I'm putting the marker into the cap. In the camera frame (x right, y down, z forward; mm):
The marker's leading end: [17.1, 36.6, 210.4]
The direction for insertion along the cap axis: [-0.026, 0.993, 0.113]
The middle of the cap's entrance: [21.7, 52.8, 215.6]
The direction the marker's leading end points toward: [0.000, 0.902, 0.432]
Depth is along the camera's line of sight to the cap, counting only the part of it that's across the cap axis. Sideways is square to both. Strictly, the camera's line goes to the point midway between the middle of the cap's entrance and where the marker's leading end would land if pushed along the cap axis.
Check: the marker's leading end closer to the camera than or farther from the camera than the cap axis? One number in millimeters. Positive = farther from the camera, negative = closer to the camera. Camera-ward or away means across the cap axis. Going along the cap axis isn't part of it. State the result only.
-3.9
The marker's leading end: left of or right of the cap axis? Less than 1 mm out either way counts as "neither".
Left
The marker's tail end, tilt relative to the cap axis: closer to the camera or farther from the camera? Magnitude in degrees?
Closer, 19.2°
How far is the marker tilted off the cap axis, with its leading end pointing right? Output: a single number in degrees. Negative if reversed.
-0.5
